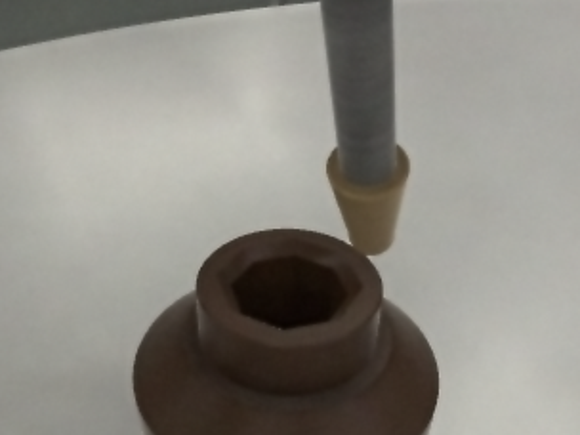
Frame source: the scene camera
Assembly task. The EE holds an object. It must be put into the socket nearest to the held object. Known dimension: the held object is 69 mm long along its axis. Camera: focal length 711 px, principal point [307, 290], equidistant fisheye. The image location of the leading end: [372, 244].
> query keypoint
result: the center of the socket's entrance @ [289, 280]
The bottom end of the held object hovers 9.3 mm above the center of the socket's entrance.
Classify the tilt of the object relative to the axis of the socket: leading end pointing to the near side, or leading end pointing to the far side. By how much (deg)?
Far side, 23°
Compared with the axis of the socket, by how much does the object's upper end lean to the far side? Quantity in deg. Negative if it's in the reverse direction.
-23
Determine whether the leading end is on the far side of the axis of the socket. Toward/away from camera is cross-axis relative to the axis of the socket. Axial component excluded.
No
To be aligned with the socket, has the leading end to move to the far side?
Yes
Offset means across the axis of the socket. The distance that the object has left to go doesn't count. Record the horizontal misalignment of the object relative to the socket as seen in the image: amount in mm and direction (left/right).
8.8 mm right
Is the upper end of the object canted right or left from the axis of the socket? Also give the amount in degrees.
Left, 7°
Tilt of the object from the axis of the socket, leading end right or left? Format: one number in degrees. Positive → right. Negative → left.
7
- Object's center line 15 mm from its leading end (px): [367, 152]
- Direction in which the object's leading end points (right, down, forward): [0.11, 0.47, 0.87]
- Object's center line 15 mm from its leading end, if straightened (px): [388, 113]
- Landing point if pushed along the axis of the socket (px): [363, 312]
